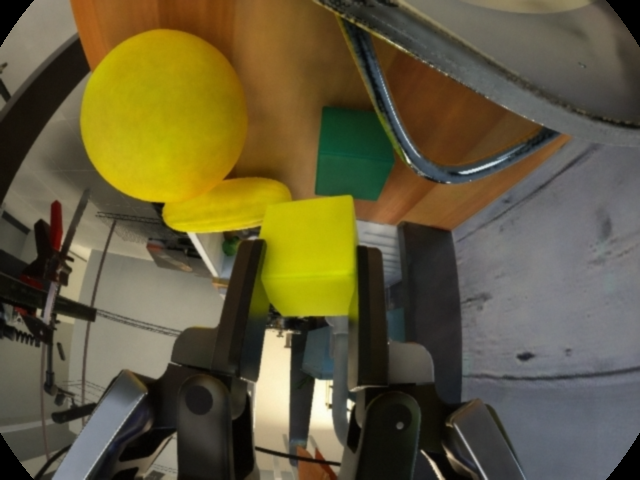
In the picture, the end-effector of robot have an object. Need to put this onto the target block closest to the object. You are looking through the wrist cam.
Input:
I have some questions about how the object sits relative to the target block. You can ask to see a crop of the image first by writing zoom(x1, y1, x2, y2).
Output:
zoom(220, 120, 460, 360)
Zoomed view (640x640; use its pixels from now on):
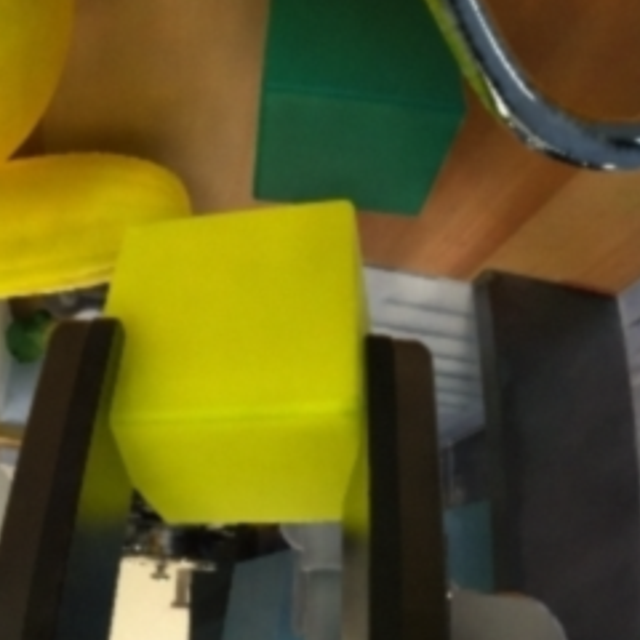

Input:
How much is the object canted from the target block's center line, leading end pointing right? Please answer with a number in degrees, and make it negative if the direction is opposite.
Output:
-0.7

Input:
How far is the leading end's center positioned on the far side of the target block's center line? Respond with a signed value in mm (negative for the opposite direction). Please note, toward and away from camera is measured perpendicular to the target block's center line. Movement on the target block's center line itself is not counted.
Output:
0.4

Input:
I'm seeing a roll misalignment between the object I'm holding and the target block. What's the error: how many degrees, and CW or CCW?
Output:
16.0° CCW

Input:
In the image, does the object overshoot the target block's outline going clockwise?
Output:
No.

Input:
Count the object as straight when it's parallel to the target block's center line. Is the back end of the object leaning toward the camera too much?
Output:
Yes

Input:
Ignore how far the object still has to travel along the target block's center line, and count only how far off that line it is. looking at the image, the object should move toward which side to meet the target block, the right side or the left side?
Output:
the right side

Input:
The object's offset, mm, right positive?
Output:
-12.5 mm

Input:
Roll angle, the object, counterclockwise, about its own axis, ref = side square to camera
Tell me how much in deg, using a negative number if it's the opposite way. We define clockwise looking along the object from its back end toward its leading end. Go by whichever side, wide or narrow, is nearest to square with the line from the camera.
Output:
15.4

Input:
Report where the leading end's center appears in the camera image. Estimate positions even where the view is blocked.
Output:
(258, 284)

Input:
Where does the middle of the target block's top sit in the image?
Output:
(350, 160)

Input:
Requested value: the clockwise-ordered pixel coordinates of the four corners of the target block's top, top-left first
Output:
(259, 85), (471, 110), (420, 220), (250, 203)

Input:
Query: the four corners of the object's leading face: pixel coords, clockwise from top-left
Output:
(123, 221), (352, 194), (373, 338), (188, 352)

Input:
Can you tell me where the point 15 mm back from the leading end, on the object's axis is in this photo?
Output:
(251, 376)

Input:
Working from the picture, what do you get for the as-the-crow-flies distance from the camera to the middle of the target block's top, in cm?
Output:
10.6 cm

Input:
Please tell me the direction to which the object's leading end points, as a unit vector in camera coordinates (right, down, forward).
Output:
[0.06, -0.79, 0.61]

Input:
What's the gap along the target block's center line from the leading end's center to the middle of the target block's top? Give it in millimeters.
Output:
21.8 mm

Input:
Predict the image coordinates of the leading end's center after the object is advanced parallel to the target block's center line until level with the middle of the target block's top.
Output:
(268, 158)
